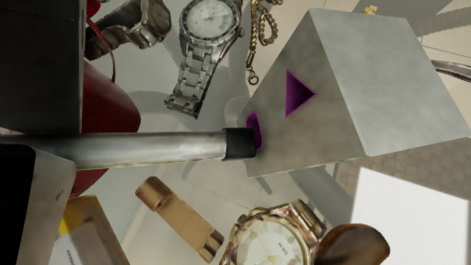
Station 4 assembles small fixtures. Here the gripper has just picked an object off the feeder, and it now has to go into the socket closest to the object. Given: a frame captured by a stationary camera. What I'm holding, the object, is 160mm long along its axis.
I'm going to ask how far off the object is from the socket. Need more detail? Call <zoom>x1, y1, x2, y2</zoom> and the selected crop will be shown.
<zoom>150, 70, 320, 240</zoom>
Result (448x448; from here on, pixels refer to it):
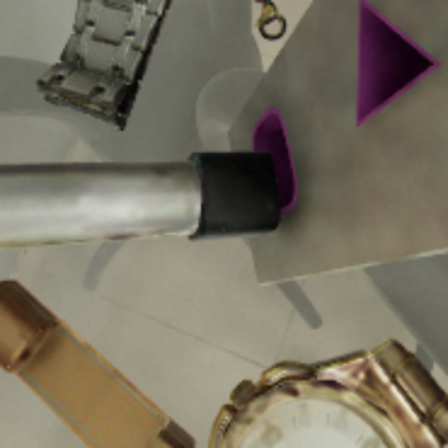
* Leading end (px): [265, 193]
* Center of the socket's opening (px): [272, 163]
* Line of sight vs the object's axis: 63.9°
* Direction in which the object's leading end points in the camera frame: [0.93, -0.02, 0.36]
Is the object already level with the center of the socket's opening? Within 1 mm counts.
Yes
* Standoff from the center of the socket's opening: 0.5 mm
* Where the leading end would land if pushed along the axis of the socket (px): [268, 193]
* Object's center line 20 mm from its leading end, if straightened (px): [157, 209]
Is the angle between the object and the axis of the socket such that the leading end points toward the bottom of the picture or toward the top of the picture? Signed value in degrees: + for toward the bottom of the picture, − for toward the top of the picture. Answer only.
4.8
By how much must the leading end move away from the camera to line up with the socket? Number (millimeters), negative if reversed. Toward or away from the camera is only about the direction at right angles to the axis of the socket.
-3.9
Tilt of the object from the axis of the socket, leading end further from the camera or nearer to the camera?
Further
